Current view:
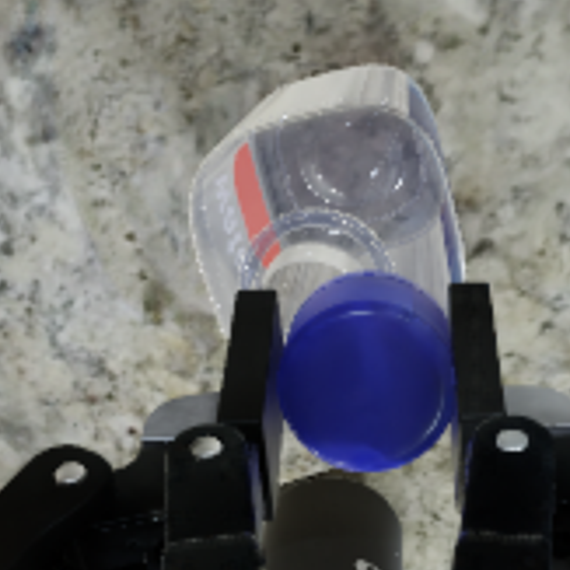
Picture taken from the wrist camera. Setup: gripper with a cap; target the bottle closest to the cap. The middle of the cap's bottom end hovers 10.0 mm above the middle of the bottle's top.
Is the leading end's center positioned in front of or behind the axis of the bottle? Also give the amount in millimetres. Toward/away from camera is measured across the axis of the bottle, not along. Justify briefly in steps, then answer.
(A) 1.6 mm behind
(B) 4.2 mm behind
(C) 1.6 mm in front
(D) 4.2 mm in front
Leading end at [370, 351], bottle at [309, 315]
Gap along the axis ≈ 10.0 mm
Pushed straight on, it lands at [371, 333]
Its miss has a component of 7.9 px away from the viewer
Scale that way ≈ 4.97 px/mm
Offset = 7.9 / 4.97 = 1.6 mm
=> A

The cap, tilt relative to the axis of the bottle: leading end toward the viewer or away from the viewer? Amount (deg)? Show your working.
Leading end at [370, 351]
20 mm back along its center line: [367, 386]
If it were straight, that would be at [367, 393]
The difference has a component of 7.1 px toward the viewer
At about 5.62 px/mm, that's 7.1 / 5.62 = 1.3 mm
Its rear end leans asin(1.3 / 20) = 4° that way, so its leading end points away from the viewer
=> Away, 4°

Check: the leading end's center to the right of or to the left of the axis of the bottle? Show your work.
Leading end at [370, 351], bottle at [309, 315]
Gap along the axis ≈ 10.0 mm
Pushed straight on, it lands at [371, 333]
Its miss has a component of 64.1 px to the right
Scale that way ≈ 5.26 px/mm
Offset = 64.1 / 5.26 = 12.2 mm
=> Right

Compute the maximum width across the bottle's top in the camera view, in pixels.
133 px

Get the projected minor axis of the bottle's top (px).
124 px

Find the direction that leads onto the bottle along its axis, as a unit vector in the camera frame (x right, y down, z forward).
[0.01, -0.26, 0.97]

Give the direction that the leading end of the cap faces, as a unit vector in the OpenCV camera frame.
[0.00, -0.20, 0.98]
